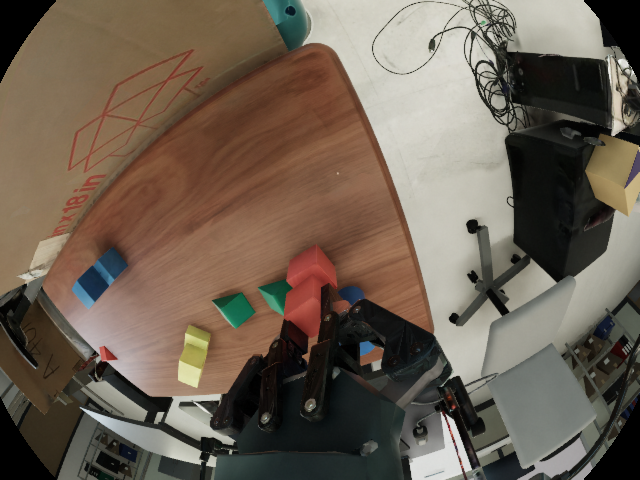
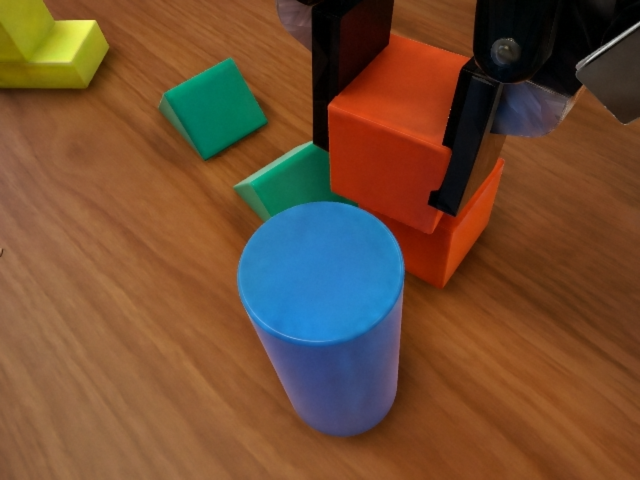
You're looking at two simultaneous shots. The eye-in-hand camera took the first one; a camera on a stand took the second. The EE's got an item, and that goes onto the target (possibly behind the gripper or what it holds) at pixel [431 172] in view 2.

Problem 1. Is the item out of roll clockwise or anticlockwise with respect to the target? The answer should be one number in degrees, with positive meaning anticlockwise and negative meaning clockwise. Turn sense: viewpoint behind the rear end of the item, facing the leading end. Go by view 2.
6

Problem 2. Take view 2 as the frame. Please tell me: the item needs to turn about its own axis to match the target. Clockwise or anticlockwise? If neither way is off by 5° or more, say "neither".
clockwise

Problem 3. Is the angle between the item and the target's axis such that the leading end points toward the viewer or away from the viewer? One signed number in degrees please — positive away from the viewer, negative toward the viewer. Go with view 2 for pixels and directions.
0

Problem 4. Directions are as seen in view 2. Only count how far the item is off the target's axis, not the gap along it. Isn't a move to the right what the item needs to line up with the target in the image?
Yes

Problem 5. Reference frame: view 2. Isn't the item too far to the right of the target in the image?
No

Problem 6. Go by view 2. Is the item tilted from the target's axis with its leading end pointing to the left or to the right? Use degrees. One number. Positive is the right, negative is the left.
-4

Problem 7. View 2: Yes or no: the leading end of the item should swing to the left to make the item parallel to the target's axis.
no

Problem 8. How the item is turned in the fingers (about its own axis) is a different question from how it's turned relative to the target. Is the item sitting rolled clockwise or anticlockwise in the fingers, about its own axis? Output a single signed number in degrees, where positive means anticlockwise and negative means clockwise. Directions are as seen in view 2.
5

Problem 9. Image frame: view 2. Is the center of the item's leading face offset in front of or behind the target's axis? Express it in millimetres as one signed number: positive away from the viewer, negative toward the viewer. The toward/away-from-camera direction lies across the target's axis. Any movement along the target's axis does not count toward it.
-3
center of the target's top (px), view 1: (312,284)
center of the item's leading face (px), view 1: (311,294)
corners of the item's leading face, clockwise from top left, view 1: (285,293), (312,272), (337,295), (311,313)
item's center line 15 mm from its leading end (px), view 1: (312,306)
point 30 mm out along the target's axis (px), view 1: (311,311)
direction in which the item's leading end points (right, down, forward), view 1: [-0.05, -0.42, 0.91]
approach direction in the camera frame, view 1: [-0.02, -0.46, 0.89]
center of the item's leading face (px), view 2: (404,174)
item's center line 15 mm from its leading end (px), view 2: (410,134)
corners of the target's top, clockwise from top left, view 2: (413,119), (507,158), (452,234), (355,185)
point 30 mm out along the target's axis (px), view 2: (441,82)
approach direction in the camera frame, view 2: [0.10, 0.56, 0.82]
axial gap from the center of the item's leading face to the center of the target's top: 2 mm
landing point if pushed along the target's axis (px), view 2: (403,180)
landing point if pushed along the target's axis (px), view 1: (311,292)
